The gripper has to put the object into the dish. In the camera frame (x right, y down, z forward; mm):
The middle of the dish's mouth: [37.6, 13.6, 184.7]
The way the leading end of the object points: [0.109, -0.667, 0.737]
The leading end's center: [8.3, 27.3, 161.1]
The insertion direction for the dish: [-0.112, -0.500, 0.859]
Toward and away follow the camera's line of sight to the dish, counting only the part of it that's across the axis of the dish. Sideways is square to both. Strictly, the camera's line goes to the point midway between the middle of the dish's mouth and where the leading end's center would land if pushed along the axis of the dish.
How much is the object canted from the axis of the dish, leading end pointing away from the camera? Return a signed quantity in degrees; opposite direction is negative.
-7
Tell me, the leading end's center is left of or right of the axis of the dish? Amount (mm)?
left, 30.2 mm
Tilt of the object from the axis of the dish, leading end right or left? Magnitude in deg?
right, 16°
